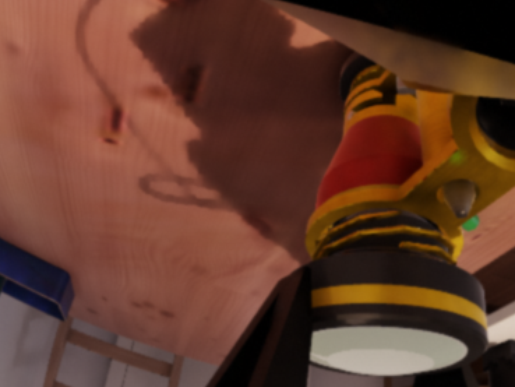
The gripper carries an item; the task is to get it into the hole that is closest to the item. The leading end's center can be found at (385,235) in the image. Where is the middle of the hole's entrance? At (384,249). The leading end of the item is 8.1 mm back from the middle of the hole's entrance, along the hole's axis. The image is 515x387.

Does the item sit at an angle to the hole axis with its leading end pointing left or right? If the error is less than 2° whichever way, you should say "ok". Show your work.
Leading end at (385,235)
30 mm back along its center line: (381,335)
If it were straight, that would be at (384,335)
The difference has a component of 2.5 px left
At about 4.04 px/mm, that's 2.5 / 4.04 = 0.6 mm
Its rear end leans asin(0.6 / 30) = 1° that way, so its leading end points right
So: ok

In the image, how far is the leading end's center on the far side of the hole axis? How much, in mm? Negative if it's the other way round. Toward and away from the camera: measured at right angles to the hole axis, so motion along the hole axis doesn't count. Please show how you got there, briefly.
Leading end at (385,235), hole at (384,249)
Gap along the axis ≈ 8.1 mm
Pushed straight in, it lands at (385,212)
Its miss has a component of 36.4 px closer to the camera
Scale that way ≈ 1.73 px/mm
Offset = 36.4 / 1.73 = 21.0 mm
So: -21.0
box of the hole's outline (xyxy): [319, 211, 448, 278]
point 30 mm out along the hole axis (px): (383,332)
